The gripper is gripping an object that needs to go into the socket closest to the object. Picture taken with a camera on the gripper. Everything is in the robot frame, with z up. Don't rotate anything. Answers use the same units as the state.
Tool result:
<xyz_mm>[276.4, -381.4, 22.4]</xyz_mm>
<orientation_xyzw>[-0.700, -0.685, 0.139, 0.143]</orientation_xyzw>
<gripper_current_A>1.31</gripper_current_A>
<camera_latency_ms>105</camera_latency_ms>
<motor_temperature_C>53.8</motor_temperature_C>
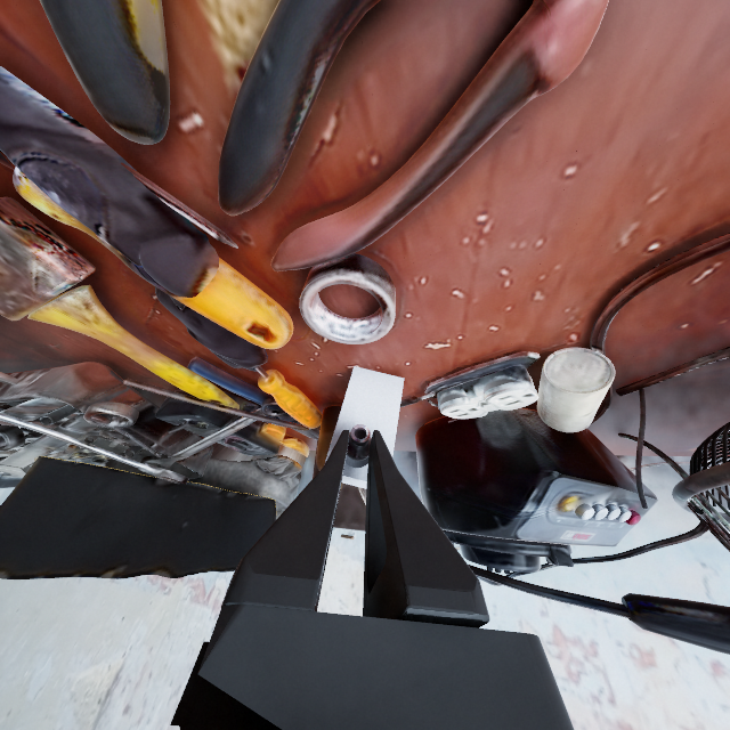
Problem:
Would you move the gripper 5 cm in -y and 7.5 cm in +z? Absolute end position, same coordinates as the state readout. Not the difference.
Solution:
[276.4, -431.4, 97.4]
